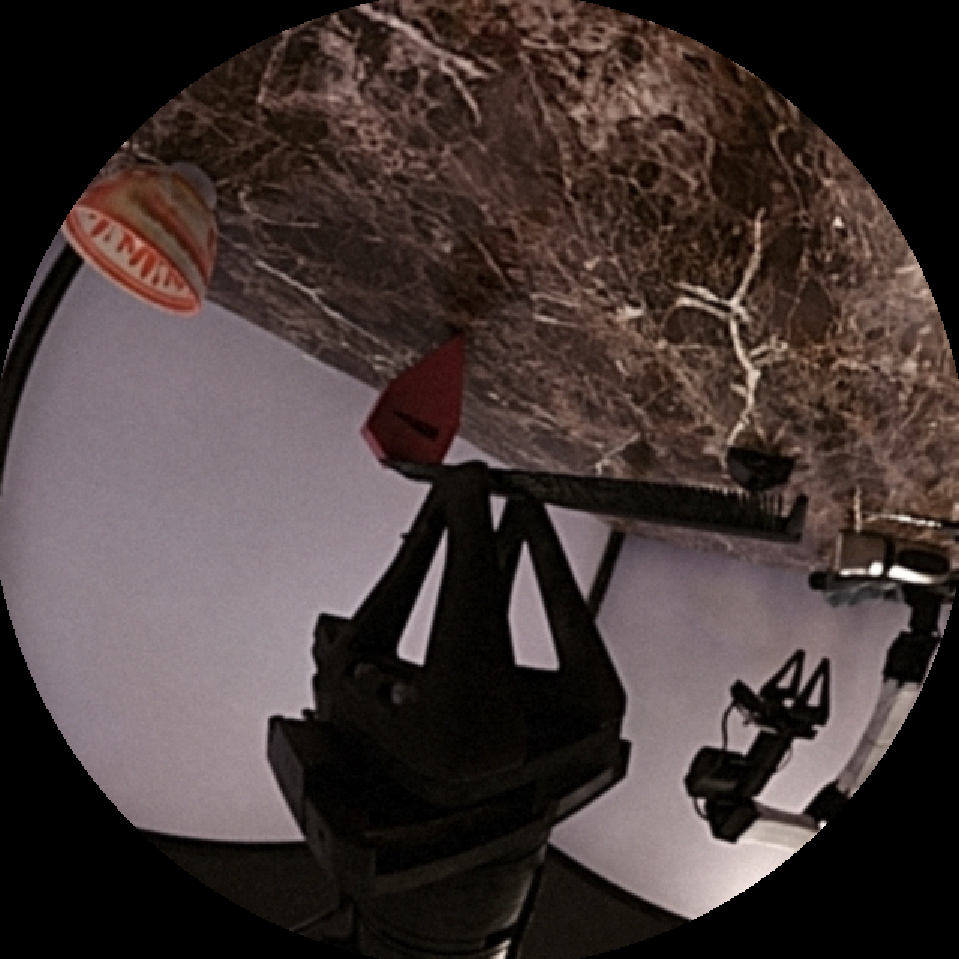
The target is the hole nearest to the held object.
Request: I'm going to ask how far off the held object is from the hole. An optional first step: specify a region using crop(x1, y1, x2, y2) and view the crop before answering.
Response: crop(330, 360, 520, 550)
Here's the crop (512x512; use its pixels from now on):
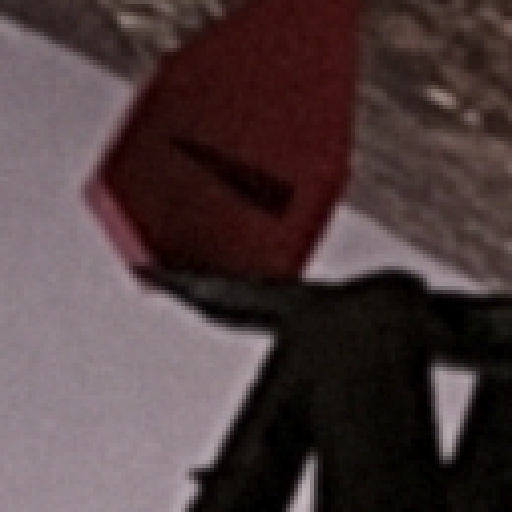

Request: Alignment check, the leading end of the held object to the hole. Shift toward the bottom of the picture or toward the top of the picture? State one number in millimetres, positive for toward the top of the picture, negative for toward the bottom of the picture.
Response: +25.1

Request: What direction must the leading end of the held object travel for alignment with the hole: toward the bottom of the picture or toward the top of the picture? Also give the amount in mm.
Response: 25.1 mm up

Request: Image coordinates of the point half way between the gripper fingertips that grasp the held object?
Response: [444, 331]

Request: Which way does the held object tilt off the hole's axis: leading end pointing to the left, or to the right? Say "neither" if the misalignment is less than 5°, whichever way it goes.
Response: Left

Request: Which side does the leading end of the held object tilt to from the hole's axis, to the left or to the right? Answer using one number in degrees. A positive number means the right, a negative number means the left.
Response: -9

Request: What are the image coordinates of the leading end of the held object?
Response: [179, 295]

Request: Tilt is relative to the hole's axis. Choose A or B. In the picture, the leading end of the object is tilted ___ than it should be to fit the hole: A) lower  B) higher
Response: B

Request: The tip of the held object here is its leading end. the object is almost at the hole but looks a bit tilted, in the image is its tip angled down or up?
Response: its tip is angled up.

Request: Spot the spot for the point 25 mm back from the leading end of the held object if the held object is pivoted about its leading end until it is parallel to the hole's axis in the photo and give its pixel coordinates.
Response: [211, 296]

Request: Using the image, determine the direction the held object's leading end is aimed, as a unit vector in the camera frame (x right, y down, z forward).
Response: [-0.59, -0.07, 0.80]

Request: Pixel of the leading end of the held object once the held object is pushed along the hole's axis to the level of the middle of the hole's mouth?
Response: [177, 294]

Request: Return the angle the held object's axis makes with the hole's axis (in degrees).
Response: 10
